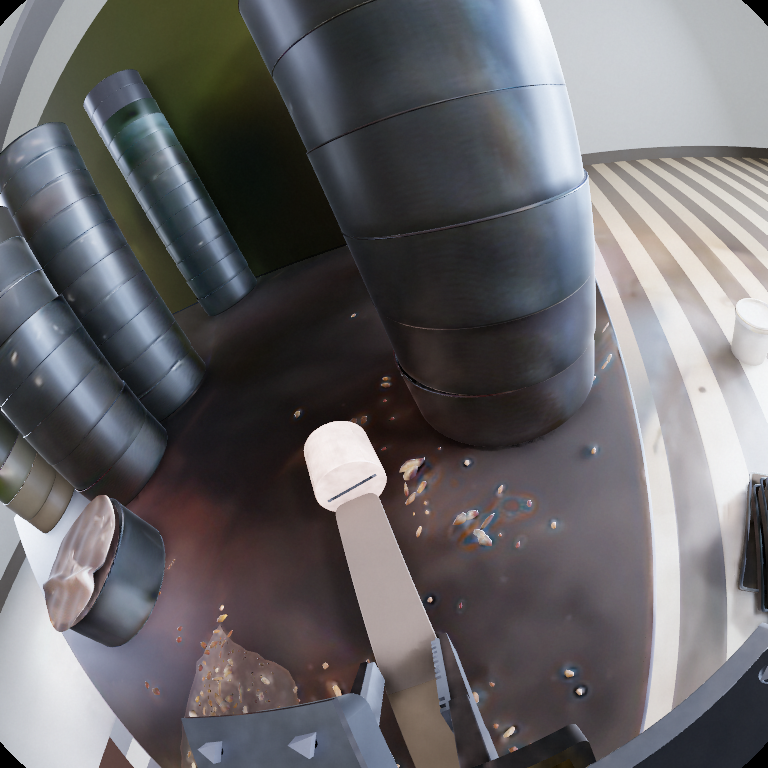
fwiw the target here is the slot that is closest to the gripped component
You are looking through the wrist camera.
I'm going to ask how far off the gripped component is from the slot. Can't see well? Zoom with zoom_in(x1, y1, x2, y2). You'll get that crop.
zoom_in(270, 450, 520, 700)
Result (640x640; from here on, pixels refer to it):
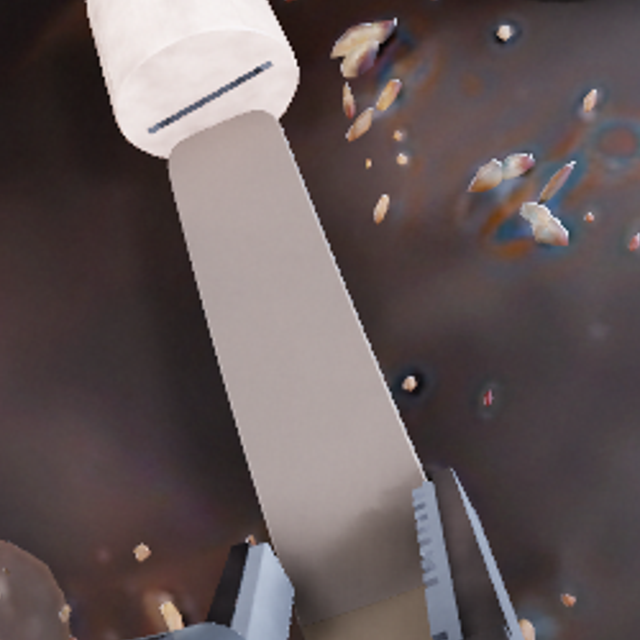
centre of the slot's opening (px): (209, 98)
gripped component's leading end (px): (216, 125)
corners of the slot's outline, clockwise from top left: (155, 124), (259, 66), (263, 71), (160, 129)
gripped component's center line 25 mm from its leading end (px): (243, 209)
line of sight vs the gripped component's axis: 51 deg
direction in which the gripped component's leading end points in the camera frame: [-0.29, -0.52, 0.81]
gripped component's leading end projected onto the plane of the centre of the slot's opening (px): (206, 98)
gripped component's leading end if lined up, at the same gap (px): (219, 124)
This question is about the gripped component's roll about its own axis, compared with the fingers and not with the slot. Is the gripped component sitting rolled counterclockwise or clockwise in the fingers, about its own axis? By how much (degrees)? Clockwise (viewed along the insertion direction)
1 deg clockwise
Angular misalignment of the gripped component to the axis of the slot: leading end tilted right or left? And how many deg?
3 deg right
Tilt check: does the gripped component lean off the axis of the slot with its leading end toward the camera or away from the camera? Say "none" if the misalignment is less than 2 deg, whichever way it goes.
none
